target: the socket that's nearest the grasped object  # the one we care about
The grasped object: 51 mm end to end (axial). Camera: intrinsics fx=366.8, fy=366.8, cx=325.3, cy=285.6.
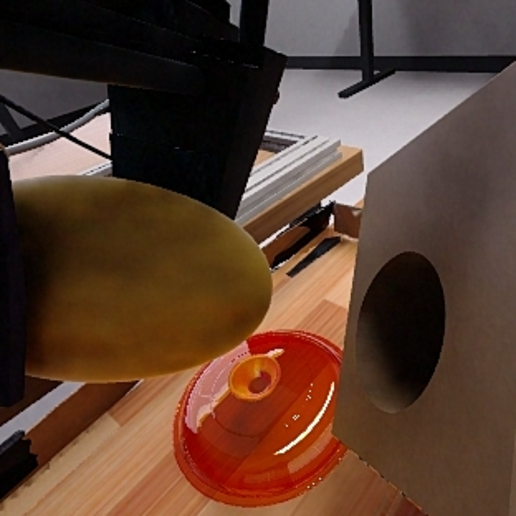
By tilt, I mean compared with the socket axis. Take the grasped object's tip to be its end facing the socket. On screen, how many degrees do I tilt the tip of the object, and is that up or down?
7°, down

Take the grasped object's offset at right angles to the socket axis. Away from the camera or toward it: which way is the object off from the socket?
toward

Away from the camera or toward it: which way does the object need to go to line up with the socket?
away

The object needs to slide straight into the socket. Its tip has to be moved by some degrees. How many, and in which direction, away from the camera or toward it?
7 degrees, away from the camera.

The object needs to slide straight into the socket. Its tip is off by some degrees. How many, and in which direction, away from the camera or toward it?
7 degrees, toward the camera.

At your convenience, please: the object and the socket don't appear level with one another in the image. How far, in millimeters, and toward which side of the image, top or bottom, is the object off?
Toward the top, 3.4 mm
